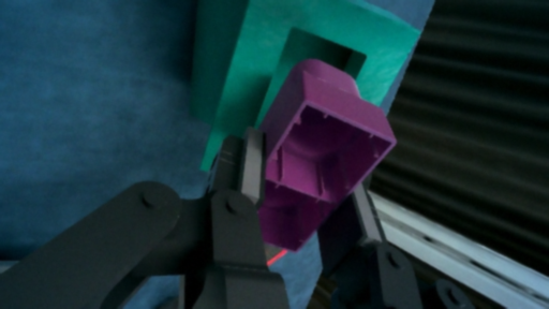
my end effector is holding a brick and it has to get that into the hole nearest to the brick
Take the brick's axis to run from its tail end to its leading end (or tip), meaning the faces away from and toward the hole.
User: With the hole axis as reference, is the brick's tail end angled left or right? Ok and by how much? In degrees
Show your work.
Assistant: Leading end at [296, 126]
30 mm back along its center line: [298, 175]
If it were straight, that would be at [299, 166]
The difference has a component of 1.2 px left
At about 2.9 px/mm, that's 1.2 / 2.9 = 0.4 mm
Its tail end leans asin(0.4 / 30) = 1° that way, so its leading end points right
Answer: left, 1 degree
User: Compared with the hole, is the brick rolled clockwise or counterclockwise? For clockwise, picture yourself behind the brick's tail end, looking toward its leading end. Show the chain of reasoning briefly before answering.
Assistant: Across its leading end, its midline runs from [265, 113] to [324, 138]
Matched to the hole, that would run from [264, 116] to [326, 135]
So it's rolled about 6° clockwise
Answer: clockwise
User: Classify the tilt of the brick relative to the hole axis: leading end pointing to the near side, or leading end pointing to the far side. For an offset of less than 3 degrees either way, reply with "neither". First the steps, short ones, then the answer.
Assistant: If it were straight, the brick would be seen about 27° from end-on
It's seen about 34° from end-on
Its tail end leans 34 - 27 = 7° to the far side, so its leading end points to the near side
Answer: near side
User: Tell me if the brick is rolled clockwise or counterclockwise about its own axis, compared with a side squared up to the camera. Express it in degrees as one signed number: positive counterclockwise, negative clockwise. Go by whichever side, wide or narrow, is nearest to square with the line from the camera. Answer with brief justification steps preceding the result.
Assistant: Across its leading end, its midline runs from [265, 113] to [324, 138]
Square to the camera, that would run from [262, 128] to [329, 124]
So it's rolled about 31° clockwise
Answer: -31
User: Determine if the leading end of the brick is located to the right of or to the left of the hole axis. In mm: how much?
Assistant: left, 2.4 mm
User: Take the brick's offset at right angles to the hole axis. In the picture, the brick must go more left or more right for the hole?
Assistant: More right
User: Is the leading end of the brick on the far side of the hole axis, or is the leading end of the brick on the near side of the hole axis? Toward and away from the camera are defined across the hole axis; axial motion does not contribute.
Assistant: far side
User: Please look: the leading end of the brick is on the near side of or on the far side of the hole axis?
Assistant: far side
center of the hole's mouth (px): [300, 110]
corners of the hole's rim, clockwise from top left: [291, 25], [368, 55], [306, 176], [243, 156]
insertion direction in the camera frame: [0.02, -0.52, 0.85]
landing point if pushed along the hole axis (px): [295, 114]
